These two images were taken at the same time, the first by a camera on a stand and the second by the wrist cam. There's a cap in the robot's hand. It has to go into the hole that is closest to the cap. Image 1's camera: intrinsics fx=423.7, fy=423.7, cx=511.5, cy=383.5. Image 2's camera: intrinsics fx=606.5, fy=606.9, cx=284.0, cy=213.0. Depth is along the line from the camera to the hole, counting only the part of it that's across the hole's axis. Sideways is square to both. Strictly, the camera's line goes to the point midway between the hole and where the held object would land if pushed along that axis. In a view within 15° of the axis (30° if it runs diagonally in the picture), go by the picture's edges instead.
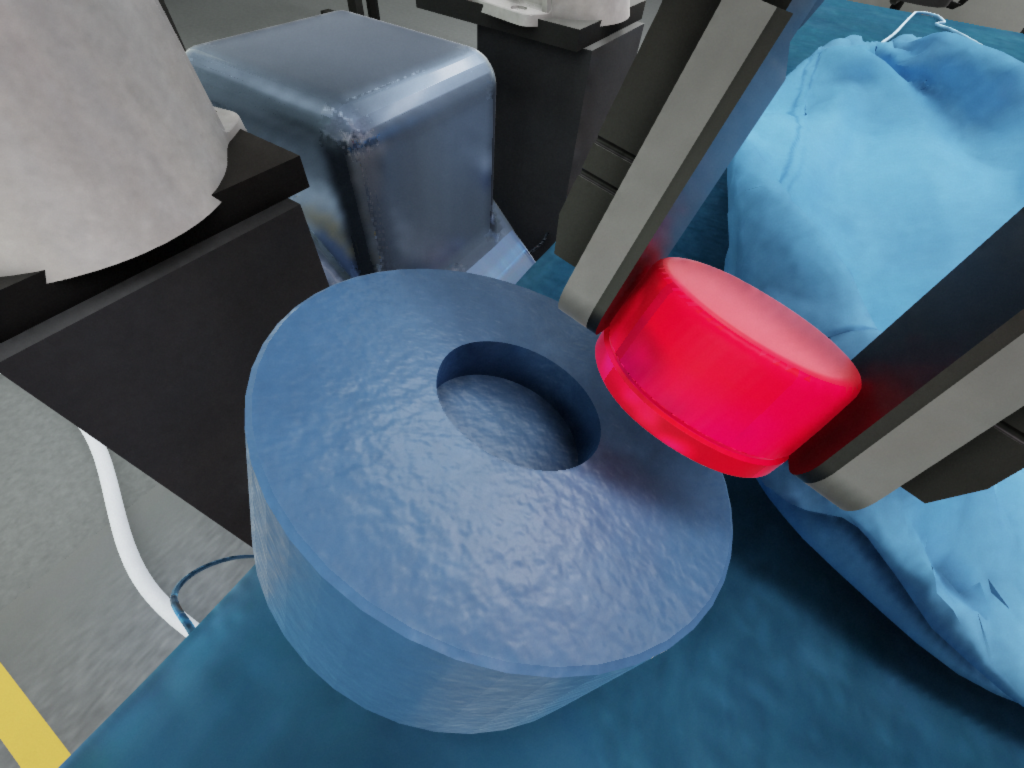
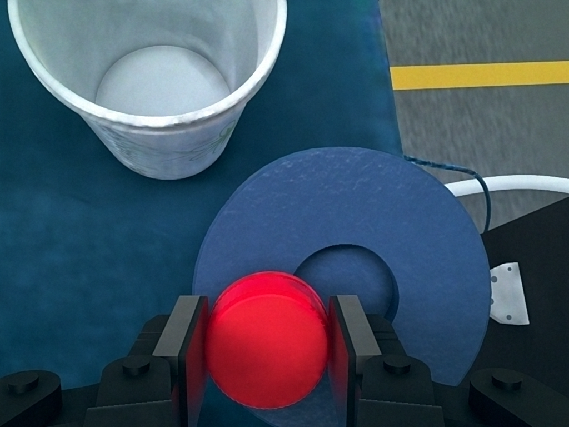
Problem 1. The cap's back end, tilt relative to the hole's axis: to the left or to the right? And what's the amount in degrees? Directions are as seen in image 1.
Right, 1 deg

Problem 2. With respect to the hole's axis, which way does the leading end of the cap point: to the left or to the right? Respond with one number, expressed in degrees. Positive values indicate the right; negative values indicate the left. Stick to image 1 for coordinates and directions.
-1

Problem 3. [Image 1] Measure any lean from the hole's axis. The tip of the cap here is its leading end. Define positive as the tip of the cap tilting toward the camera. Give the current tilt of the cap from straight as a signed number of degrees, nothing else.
3

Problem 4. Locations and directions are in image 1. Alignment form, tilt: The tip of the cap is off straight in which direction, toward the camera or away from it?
The tip is off straight by 3° toward the camera.
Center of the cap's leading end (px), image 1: [682, 395]
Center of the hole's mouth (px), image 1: [522, 397]
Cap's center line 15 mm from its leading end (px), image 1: [751, 317]
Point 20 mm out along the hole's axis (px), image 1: [568, 311]
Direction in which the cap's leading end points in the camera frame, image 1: [-0.39, 0.71, 0.58]
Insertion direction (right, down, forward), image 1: [-0.35, 0.70, 0.62]
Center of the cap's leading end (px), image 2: [269, 328]
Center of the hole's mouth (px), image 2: [343, 298]
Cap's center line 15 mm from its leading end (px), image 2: [268, 350]
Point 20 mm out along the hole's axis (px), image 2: [352, 317]
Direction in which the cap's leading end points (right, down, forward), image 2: [-0.01, -0.16, 0.99]
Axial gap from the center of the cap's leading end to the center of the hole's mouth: 18 mm
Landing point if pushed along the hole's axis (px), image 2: [268, 311]
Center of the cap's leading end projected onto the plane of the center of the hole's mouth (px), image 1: [625, 461]

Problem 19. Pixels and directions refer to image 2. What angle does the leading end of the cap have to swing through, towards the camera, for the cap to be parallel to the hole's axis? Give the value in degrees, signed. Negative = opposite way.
-3

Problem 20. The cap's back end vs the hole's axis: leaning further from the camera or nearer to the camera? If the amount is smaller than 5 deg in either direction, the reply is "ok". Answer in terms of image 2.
ok
